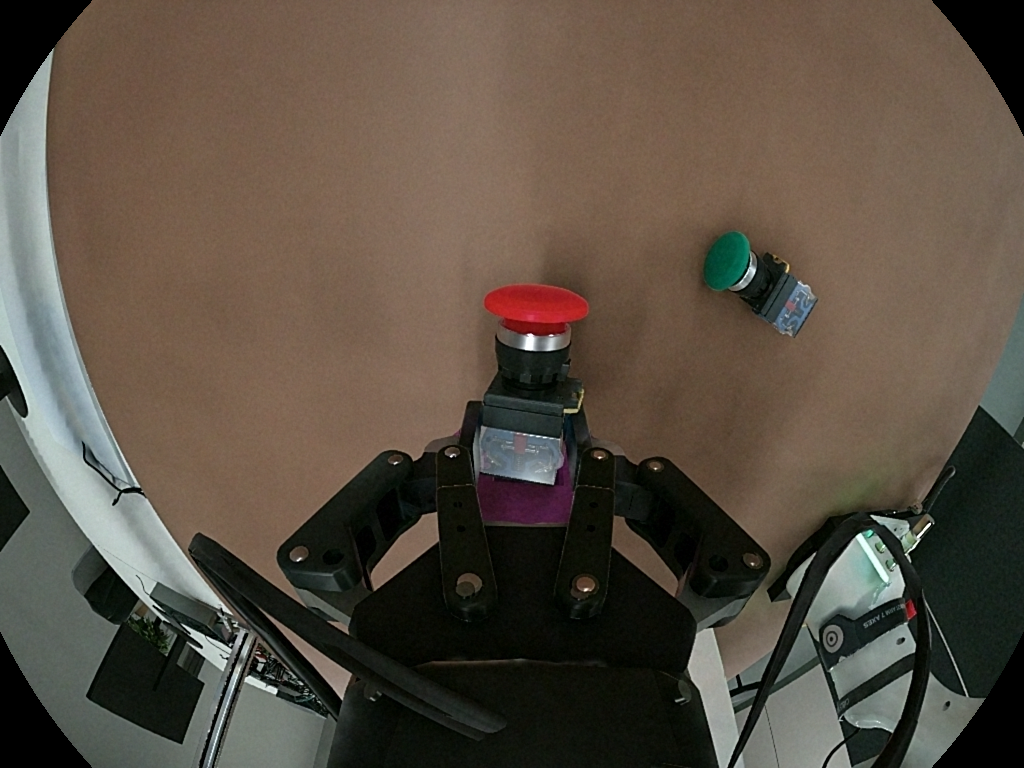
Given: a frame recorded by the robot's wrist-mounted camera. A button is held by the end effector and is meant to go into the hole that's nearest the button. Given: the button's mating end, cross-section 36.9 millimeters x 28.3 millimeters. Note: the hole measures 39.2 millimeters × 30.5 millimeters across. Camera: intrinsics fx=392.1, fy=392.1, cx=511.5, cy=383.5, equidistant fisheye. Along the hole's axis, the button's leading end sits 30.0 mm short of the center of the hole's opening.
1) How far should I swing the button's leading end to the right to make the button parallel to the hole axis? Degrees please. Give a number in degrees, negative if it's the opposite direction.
-1
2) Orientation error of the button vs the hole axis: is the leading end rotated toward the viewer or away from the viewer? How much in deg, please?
toward, 4°
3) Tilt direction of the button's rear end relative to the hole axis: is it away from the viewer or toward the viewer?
away
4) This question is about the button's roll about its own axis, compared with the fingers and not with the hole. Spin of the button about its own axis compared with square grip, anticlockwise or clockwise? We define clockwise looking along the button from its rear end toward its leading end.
clockwise
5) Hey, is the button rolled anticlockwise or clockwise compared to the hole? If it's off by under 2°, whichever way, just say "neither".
clockwise
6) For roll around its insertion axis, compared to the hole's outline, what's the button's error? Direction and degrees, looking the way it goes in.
Clockwise 10°
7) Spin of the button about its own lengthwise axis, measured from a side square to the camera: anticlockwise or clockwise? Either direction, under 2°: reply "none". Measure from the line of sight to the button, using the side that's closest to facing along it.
clockwise
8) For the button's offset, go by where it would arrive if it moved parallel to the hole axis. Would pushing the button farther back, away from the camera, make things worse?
No
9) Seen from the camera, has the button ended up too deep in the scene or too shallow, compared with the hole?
Too shallow
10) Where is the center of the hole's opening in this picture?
[528, 465]
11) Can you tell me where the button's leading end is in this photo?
[522, 464]
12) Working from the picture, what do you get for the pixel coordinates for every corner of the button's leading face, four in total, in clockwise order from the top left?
[495, 441], [559, 452], [553, 489], [480, 476]
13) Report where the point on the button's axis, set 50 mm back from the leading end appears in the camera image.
[531, 363]
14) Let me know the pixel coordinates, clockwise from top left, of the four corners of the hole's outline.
[496, 445], [560, 450], [564, 485], [492, 481]
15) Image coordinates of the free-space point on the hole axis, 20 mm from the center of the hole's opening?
[531, 437]
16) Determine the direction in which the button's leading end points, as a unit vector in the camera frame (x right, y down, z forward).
[-0.06, 0.89, 0.44]
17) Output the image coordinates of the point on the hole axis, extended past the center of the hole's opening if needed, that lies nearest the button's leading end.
[533, 422]
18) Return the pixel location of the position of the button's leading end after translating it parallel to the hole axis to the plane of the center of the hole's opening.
[517, 507]
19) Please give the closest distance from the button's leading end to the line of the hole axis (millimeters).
33.2 mm
